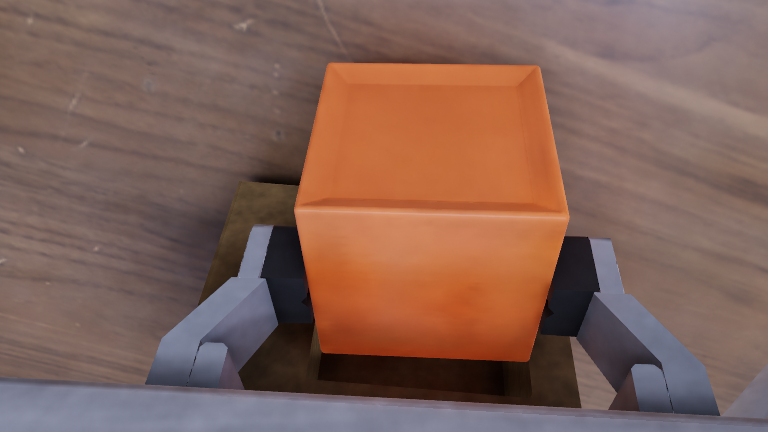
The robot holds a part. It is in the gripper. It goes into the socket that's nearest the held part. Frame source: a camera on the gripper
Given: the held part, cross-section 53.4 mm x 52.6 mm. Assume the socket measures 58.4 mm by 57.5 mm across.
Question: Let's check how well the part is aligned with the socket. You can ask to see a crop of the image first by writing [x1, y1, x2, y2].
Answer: [150, 2, 580, 432]
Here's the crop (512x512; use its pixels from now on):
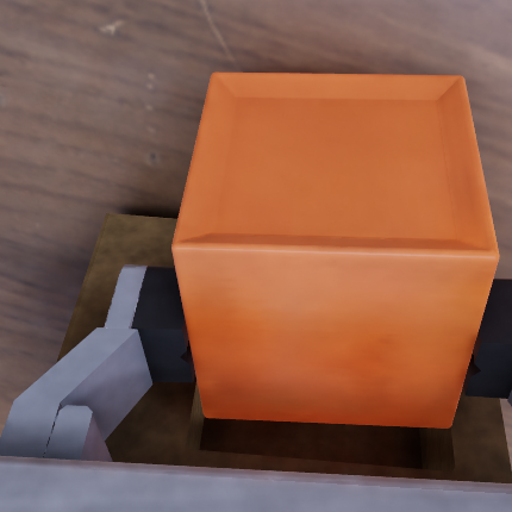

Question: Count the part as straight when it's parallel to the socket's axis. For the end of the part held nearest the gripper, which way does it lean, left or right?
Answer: left

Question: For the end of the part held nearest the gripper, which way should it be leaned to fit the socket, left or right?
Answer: right

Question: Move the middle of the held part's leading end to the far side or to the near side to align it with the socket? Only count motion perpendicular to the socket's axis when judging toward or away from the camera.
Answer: near side

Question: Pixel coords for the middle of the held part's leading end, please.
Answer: x=328, y=328

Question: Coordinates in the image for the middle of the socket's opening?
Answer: x=323, y=351

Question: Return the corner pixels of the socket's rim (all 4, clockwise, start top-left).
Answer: x=217, y=255, x=433, y=273, x=455, y=472, x=185, y=448

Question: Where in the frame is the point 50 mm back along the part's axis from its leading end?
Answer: x=334, y=166

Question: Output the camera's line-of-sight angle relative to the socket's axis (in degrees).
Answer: 36°

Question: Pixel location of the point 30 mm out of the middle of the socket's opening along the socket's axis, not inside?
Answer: x=337, y=268

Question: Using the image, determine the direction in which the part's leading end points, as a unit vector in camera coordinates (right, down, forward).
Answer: [0.03, 0.69, 0.73]

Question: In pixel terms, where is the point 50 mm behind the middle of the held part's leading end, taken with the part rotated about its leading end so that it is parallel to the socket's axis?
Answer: x=355, y=167

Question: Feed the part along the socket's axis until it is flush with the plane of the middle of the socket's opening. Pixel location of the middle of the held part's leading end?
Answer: x=326, y=341
